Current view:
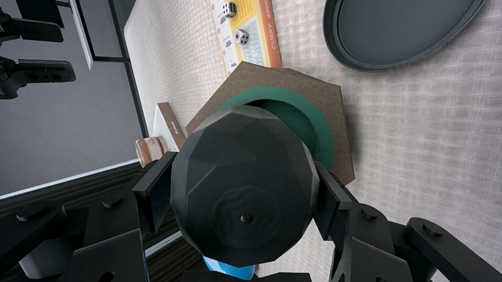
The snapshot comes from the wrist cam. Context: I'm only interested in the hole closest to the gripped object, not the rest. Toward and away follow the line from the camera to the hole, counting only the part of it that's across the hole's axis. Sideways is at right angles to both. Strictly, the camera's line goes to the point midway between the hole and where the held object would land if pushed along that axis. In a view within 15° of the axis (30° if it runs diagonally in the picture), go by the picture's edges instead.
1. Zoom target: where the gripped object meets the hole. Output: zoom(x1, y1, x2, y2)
zoom(140, 32, 390, 282)
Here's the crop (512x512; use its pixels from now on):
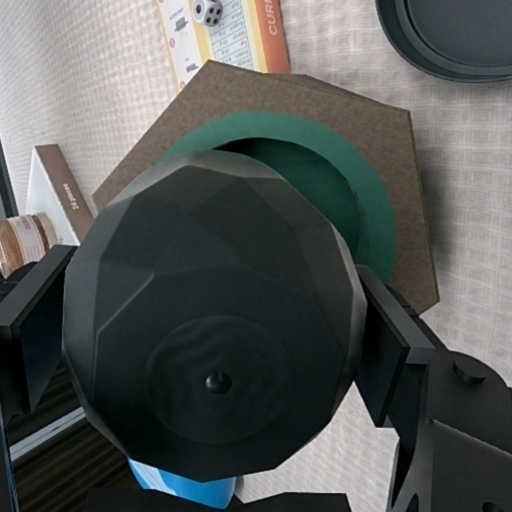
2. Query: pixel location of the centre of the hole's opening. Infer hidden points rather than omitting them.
(257, 246)
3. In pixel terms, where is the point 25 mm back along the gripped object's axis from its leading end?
(213, 287)
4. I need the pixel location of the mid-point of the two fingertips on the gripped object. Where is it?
(213, 281)
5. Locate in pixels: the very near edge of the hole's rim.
(305, 146)
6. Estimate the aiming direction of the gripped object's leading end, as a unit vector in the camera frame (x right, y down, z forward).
[-0.06, -0.25, 0.97]
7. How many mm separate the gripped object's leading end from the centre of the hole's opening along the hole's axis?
11.0 mm
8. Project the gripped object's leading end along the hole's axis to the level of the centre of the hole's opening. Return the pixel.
(217, 247)
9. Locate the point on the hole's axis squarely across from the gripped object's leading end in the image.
(254, 256)
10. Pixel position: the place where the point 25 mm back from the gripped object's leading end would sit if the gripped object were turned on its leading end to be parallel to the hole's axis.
(192, 287)
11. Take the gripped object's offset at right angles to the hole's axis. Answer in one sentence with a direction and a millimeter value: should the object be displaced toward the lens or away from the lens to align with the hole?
It should be displaced 7.1 mm toward the lens.
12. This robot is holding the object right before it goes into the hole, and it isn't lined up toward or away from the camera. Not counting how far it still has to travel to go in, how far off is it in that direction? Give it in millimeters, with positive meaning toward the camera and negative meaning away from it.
-7.1 mm
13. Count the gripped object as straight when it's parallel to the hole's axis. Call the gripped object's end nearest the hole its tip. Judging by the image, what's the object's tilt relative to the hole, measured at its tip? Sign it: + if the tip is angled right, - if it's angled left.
-12°
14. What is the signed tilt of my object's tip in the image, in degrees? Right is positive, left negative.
-12°
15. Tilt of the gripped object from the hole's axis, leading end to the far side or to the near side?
far side
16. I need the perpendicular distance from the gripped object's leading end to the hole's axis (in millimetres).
15.3 mm
